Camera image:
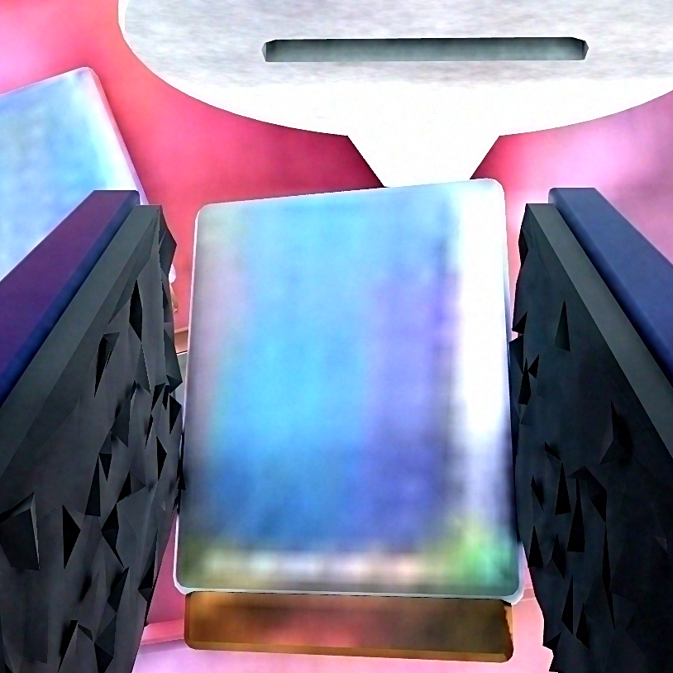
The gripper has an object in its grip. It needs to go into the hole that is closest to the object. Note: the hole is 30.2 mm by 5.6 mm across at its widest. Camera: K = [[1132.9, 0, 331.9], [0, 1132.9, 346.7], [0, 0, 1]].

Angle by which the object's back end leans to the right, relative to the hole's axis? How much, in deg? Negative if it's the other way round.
2
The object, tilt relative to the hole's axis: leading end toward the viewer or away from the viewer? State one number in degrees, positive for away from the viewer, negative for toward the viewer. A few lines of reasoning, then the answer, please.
If it were straight, the object would be seen about 75° from end-on
It's seen about 64° from end-on
Its back end leans 75 - 64 = 11° toward the viewer, so its leading end points away from the viewer
Answer: 11
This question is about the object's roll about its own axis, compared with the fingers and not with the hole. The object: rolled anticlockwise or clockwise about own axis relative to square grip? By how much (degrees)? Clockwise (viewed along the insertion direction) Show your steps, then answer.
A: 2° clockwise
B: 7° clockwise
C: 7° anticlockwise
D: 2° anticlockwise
Across its leading end, its midline runs from (202, 194) to (503, 178)
Square in the fingers, that would run from (199, 187) to (501, 186)
So it's rolled about 7° anticlockwise
Answer: C
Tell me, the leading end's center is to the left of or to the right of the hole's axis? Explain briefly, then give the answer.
Leading end at (350, 187), hole at (423, 49)
Gap along the axis ≈ 13.8 mm
Pushed straight in, it lands at (353, 39)
Its miss has a component of 69.7 px to the left
Scale that way ≈ 10.92 px/mm
Offset = 69.7 / 10.92 = 6.4 mm
Answer: left
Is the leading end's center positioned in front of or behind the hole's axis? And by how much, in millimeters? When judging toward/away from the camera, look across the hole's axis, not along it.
in front, 2.4 mm
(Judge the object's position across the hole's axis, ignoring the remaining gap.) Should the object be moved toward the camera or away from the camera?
away from the camera
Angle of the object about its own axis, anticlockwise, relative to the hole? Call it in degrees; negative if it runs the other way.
3
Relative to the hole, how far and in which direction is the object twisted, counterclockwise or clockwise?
It's twisted 3° counterclockwise.
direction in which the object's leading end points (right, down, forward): [0.01, -0.95, 0.31]
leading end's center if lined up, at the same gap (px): (420, 194)
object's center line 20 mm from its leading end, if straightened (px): (344, 410)
